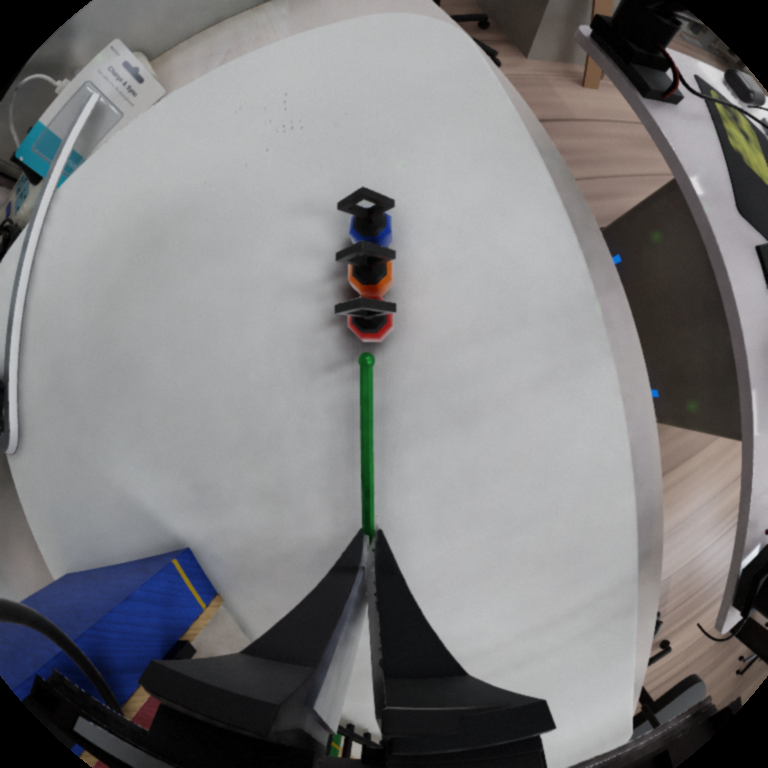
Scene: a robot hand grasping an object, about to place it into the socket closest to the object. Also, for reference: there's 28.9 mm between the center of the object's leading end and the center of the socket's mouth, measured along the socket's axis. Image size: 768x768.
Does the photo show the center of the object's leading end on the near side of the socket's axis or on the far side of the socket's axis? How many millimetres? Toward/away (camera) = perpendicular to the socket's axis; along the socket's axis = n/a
3 mm to the far side
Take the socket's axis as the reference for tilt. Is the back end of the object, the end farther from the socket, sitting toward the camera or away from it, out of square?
Toward the camera
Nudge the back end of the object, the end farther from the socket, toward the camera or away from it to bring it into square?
Away from it
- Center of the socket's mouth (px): (365, 259)
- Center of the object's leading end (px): (366, 351)
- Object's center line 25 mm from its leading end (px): (367, 432)
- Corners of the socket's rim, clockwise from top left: (346, 260), (363, 253), (384, 259), (367, 265)
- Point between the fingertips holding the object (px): (370, 540)
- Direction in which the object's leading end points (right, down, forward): [-0.01, -1.00, 0.02]
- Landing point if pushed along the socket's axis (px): (366, 262)
